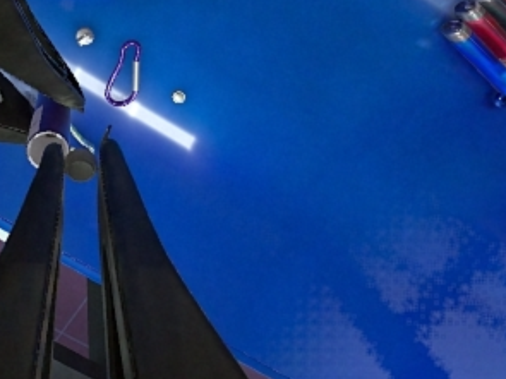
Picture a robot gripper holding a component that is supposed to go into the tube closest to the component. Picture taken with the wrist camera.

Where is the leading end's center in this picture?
(80, 160)

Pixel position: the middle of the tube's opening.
(48, 151)

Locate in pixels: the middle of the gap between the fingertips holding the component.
(81, 156)

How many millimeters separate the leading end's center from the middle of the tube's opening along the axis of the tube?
8 mm

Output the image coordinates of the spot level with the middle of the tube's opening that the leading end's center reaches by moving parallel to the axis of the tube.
(80, 143)

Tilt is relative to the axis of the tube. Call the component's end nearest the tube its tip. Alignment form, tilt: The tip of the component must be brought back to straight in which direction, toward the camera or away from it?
The tip must be brought back 9.0° away from the camera.

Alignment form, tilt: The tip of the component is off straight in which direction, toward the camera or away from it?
The tip is off straight by 9.0° toward the camera.

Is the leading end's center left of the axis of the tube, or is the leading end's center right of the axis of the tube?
Right

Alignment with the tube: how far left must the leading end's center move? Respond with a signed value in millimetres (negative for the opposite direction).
9

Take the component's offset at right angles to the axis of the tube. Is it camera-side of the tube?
Yes.

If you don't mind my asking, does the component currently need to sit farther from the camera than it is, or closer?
farther

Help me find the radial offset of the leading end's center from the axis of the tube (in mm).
10
